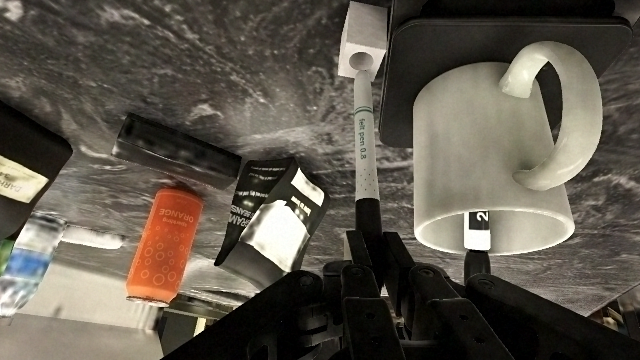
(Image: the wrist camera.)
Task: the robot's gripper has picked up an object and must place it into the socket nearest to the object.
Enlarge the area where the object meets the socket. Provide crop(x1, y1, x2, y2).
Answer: crop(310, 20, 410, 120)
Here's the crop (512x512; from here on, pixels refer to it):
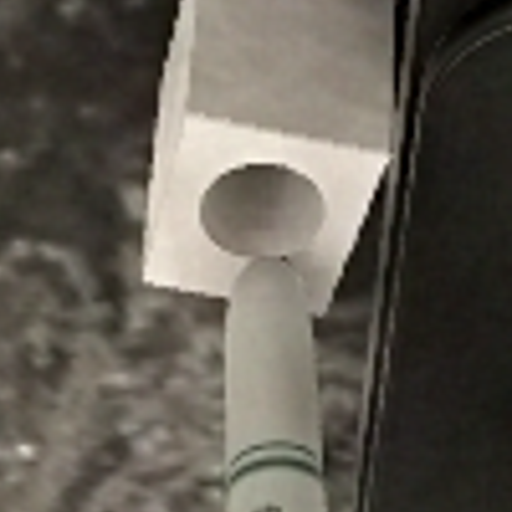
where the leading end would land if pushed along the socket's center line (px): (266, 265)
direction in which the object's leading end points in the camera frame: [0.02, -0.90, 0.44]
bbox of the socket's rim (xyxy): [199, 163, 325, 259]
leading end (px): (265, 271)

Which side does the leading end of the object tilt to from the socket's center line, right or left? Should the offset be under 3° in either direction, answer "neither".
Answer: left

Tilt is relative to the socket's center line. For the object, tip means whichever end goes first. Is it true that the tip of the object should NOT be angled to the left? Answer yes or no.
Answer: yes
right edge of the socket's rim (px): (325, 215)
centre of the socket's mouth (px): (262, 213)
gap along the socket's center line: 1 mm
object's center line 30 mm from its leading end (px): (275, 472)

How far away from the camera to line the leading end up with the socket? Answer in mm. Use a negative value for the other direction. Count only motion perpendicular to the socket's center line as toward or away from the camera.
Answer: -8

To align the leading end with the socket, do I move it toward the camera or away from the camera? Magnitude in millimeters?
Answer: toward, 8 mm
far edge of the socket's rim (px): (259, 259)
